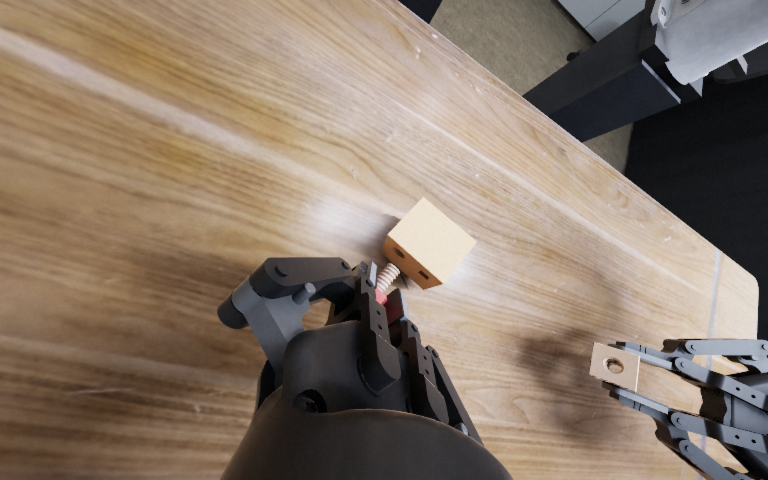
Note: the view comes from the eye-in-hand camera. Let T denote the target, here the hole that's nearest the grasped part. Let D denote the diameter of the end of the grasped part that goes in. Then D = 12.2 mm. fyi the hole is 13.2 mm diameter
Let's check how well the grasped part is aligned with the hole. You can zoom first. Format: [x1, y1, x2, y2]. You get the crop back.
[330, 220, 430, 320]
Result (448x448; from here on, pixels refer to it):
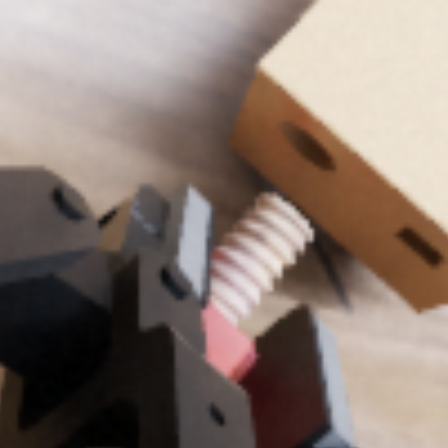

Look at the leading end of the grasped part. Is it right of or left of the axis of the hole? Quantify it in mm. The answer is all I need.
5.8 mm right
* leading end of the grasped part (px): (290, 214)
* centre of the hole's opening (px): (307, 146)
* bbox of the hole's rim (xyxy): [279, 120, 335, 171]
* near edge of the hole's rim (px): (314, 137)
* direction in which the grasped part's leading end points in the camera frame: [0.66, -0.70, 0.27]
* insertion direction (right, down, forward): [0.66, -0.70, 0.29]
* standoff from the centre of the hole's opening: 11.4 mm
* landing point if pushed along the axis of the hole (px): (331, 167)
